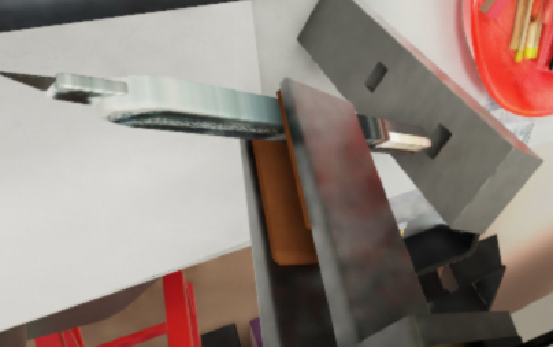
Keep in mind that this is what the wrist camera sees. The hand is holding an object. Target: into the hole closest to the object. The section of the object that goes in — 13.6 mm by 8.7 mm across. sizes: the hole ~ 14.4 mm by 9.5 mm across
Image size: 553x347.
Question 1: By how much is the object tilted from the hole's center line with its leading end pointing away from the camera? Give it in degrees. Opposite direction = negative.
+8.2
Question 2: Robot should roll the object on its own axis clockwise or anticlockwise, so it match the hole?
anticlockwise
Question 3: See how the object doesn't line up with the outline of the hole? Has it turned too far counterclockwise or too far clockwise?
clockwise
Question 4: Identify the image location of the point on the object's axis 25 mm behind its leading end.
(382, 137)
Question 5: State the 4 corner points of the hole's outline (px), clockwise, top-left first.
(440, 122), (452, 134), (432, 161), (421, 148)
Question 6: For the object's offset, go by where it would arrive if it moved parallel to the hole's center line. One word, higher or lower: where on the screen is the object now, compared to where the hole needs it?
lower
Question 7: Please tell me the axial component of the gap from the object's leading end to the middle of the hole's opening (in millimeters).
2
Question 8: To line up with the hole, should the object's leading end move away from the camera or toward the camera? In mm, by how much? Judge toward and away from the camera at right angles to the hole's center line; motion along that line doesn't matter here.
8 mm toward
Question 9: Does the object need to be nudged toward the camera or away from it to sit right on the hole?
Toward it
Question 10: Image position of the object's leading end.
(418, 142)
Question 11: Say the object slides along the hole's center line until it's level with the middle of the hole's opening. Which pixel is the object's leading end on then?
(421, 143)
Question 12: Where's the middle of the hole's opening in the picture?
(436, 141)
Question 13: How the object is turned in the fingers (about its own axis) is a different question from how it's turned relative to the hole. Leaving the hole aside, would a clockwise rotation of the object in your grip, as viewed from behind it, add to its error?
Yes
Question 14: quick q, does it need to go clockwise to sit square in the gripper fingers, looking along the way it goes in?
no
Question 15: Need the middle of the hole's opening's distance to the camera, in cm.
20.8 cm
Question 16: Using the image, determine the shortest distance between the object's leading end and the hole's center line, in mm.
9
